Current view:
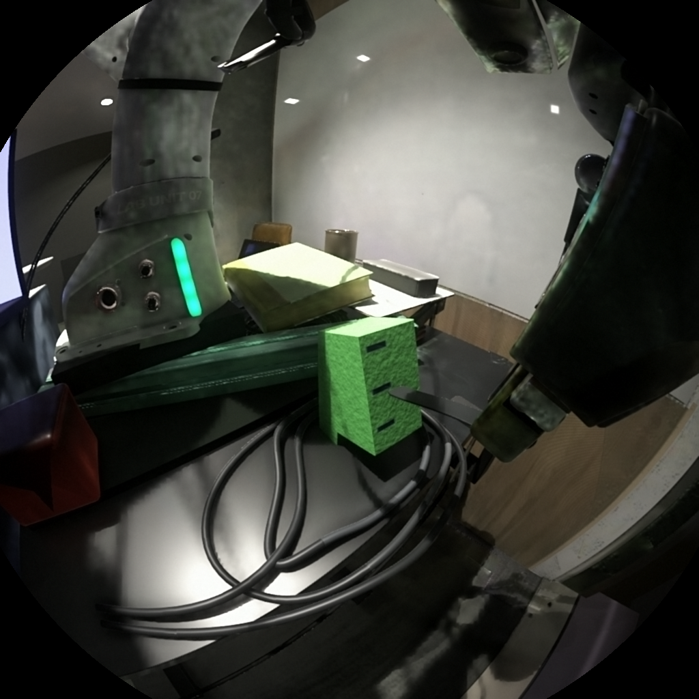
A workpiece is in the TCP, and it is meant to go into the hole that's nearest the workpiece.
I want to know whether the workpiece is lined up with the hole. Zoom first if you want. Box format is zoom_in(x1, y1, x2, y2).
zoom_in(320, 310, 450, 440)
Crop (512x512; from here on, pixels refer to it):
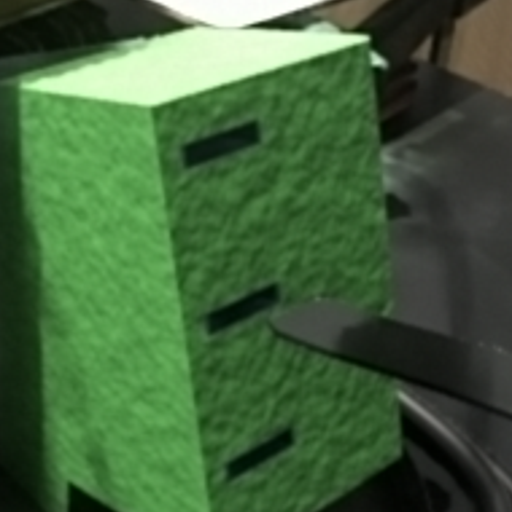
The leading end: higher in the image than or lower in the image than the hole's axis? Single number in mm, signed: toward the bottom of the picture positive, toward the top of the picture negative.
-2
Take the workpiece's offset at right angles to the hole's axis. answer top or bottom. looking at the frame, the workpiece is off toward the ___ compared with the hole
top
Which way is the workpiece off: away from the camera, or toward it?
toward
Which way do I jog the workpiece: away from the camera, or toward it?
away
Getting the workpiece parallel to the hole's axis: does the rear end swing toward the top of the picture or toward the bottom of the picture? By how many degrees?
Up, 2.7 degrees
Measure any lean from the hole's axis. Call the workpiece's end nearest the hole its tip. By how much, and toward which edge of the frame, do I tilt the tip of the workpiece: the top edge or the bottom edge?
2.7° toward the bottom edge
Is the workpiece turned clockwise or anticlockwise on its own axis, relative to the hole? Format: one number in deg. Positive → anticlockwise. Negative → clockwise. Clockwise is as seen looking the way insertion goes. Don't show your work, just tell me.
-2.1
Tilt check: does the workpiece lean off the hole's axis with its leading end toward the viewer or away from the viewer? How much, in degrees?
Toward, 2.0 degrees
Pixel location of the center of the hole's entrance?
(243,308)
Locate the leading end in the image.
(292,311)
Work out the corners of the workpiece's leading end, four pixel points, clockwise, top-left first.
(264,320), (320,295), (320,303), (264,328)
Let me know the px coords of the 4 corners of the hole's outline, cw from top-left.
(208,314), (275,283), (277,303), (210,334)
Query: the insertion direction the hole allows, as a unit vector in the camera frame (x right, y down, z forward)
[-0.58, -0.12, 0.81]
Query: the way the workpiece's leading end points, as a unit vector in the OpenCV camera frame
[-0.58, -0.18, 0.79]
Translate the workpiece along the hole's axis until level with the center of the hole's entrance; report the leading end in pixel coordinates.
(230,291)
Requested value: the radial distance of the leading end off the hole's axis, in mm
4 mm
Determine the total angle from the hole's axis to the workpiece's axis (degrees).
3.4 degrees
